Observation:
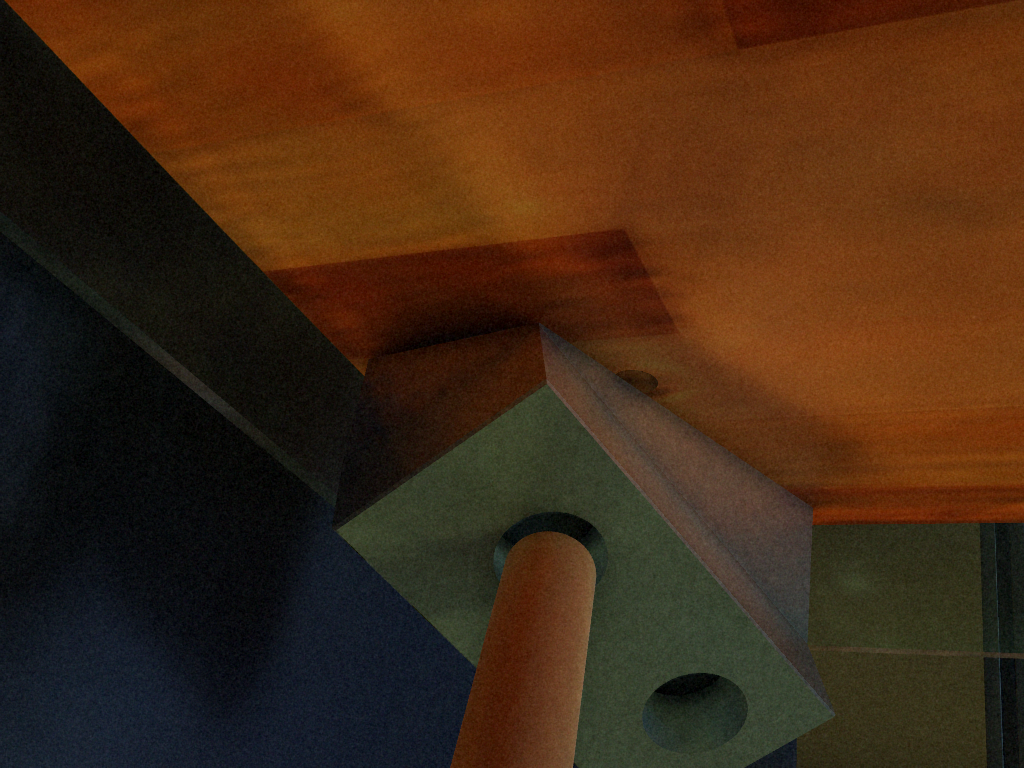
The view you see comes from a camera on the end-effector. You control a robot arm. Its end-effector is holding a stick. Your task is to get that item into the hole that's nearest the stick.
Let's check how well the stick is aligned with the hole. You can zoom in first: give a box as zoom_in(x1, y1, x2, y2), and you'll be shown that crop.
zoom_in(370, 348, 790, 768)
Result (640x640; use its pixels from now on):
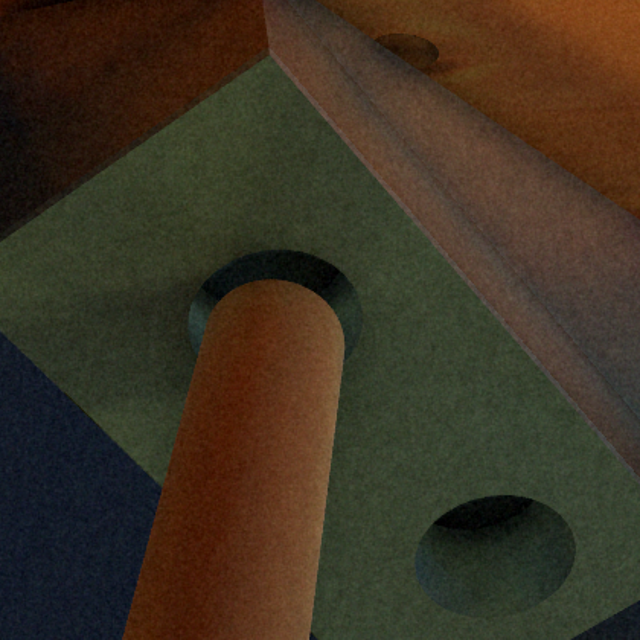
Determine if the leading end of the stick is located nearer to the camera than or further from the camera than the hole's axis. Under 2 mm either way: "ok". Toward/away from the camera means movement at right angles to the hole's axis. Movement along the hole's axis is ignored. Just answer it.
ok
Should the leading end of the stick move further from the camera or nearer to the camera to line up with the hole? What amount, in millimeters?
further, 0.4 mm
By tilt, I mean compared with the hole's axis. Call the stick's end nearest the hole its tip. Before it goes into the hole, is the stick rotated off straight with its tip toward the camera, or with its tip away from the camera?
It's rotated with its tip away from the camera.
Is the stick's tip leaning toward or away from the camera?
It's leaning away from the camera.
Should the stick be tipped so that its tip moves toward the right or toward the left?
Its tip should move toward the left.
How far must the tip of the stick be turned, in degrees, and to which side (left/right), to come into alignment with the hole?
8 degrees, left
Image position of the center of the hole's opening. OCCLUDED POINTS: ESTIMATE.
(275, 322)
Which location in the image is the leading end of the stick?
(274, 340)
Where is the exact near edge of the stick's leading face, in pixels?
(268, 277)
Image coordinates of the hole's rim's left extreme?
(188, 332)
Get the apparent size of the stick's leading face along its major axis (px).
141 px
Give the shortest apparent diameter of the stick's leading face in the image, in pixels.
122 px
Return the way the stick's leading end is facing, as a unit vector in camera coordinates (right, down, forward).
[0.12, -0.36, 0.93]
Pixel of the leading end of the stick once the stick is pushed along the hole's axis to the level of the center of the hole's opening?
(272, 320)
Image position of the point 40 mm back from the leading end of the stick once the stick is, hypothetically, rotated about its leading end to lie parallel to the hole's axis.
(305, 614)
